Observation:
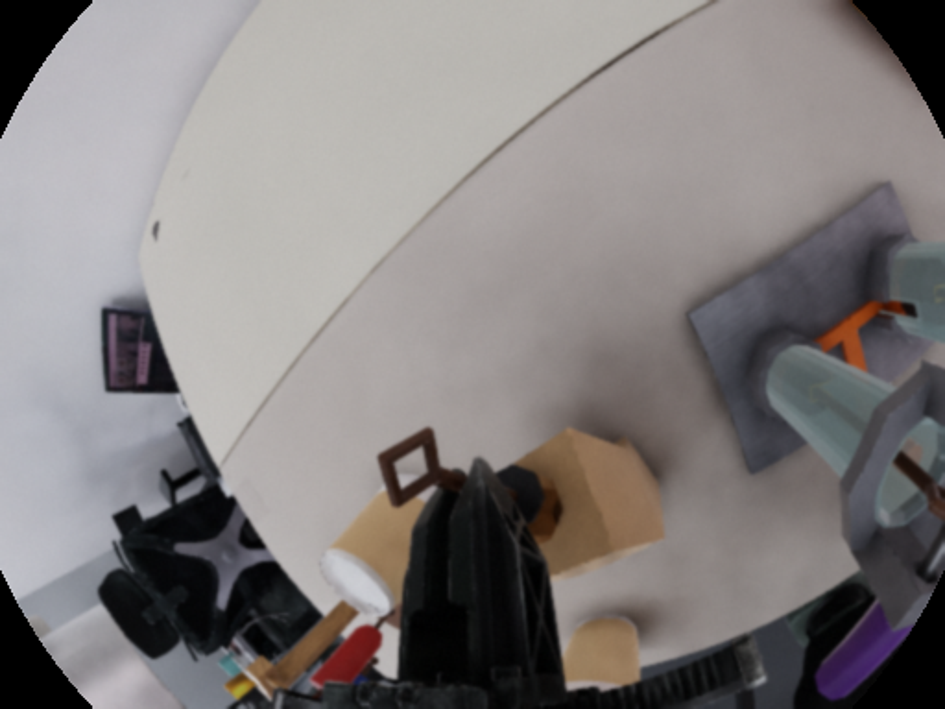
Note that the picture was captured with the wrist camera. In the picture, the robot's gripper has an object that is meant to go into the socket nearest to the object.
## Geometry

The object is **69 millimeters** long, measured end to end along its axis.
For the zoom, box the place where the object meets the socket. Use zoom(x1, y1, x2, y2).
zoom(210, 260, 610, 660)
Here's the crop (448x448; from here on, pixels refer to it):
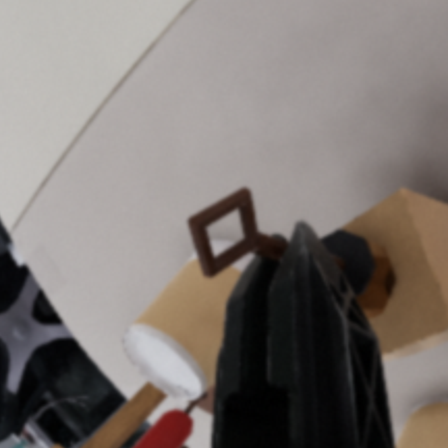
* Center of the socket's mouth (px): (357, 280)
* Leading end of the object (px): (341, 266)
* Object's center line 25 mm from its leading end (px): (303, 256)
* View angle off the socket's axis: 38°
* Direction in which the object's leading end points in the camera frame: [0.54, 0.45, 0.71]
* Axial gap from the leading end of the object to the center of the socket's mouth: 7.7 mm
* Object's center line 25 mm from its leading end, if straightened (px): (287, 260)
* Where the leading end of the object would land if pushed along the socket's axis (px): (355, 268)
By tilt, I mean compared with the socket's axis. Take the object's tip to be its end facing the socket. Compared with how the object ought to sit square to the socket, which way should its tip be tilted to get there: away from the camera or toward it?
Toward it
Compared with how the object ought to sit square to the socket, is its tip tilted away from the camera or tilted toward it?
Away from the camera
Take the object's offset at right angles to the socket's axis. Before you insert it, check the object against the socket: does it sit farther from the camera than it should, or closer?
Farther
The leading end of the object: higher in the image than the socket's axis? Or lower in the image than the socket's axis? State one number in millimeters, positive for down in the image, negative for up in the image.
-4.3
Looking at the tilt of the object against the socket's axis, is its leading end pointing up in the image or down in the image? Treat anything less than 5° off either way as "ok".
ok
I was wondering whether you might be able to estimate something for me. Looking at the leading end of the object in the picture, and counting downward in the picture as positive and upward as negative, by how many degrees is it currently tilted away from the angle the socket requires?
+4°
